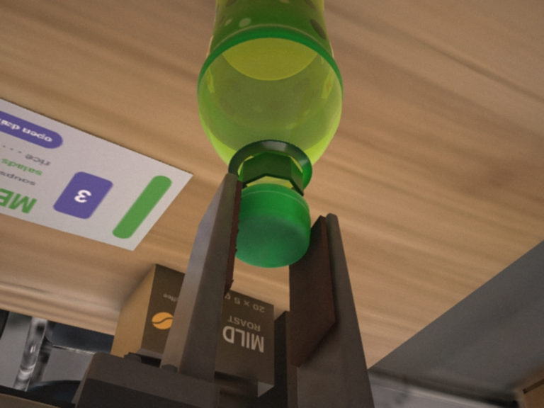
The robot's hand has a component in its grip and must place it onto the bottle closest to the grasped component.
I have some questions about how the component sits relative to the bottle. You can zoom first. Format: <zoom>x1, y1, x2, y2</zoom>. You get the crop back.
<zoom>200, 120, 320, 240</zoom>
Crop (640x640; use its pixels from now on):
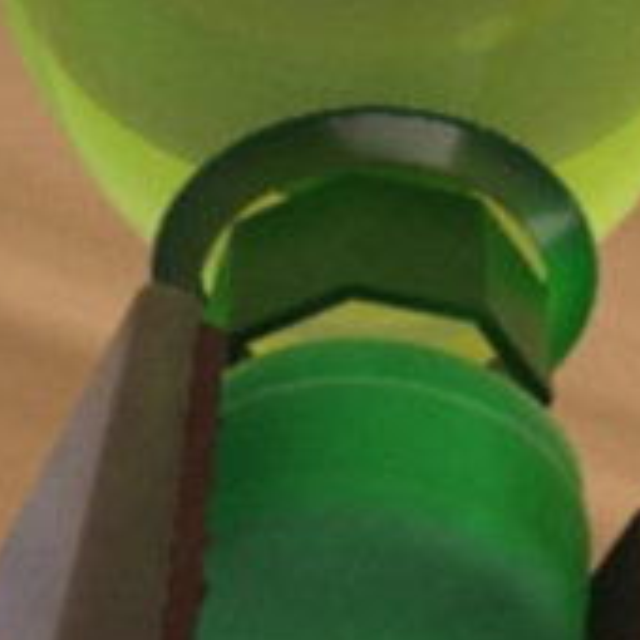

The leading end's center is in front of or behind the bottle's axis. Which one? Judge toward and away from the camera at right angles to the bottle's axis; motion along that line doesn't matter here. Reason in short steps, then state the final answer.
Leading end at [371, 490], bottle at [373, 414]
Gap along the axis ≈ 5.3 mm
Pushed straight on, it lands at [371, 434]
Its miss has a component of 19.6 px away from the viewer
Scale that way ≈ 10.13 px/mm
Offset = 19.6 / 10.13 = 1.9 mm
Answer: Behind

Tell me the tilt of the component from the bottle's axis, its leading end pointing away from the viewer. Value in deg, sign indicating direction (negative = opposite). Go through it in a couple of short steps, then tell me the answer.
Leading end at [371, 490]
10 mm back along its center line: [360, 602]
If it were straight, that would be at [371, 601]
The difference has a component of 1.2 px away from the viewer
At about 9.99 px/mm, that's 1.2 / 9.99 = 0.1 mm
Its tail end leans asin(0.1 / 10) = 1° that way, so its leading end points toward the viewer
Answer: -1

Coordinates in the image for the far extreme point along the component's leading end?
[372, 627]

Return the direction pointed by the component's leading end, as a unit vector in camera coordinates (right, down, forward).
[0.07, -0.72, 0.69]

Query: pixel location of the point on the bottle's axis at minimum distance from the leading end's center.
[373, 470]
